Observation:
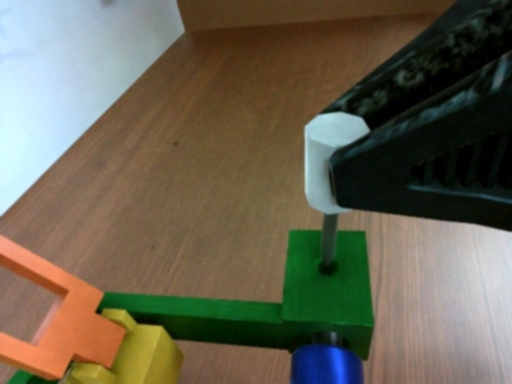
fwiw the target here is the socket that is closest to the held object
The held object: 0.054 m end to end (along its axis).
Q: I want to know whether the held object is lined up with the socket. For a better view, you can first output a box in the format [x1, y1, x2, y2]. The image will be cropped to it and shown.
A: [280, 180, 390, 290]
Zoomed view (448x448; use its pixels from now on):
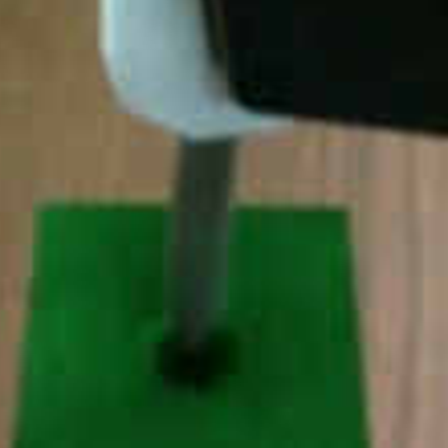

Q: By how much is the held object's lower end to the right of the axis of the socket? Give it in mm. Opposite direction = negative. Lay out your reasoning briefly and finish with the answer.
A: Lower end at (191, 340), socket at (188, 349)
Gap along the axis ≈ 1.2 mm
Pushed straight in, it lands at (191, 348)
Its miss has a component of 3.2 px right
Scale that way ≈ 12.11 px/mm
Offset = 3.2 / 12.11 = 0.3 mm
So: 0.3

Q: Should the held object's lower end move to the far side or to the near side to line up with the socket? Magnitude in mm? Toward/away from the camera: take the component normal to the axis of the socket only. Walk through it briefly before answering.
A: Lower end at (191, 340), socket at (188, 349)
Gap along the axis ≈ 1.2 mm
Pushed straight in, it lands at (191, 348)
Its miss has a component of 1.1 px to the far side
Scale that way ≈ 10.11 px/mm
Offset = 1.1 / 10.11 = 0.1 mm
So: 0.1 mm to the near side

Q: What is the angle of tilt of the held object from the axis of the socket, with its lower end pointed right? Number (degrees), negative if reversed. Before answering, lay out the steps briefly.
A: Lower end at (191, 340)
30 mm back along its center line: (210, 84)
If it were straight, that would be at (185, 92)
The difference has a component of 25.0 px right
At about 14.79 px/mm, that's 25.0 / 14.79 = 1.7 mm
Its rear end leans asin(1.7 / 30) = 3° that way, so its lower end points left
So: -3
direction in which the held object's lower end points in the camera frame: [0.10, 0.73, 0.68]
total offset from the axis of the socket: 0.3 mm
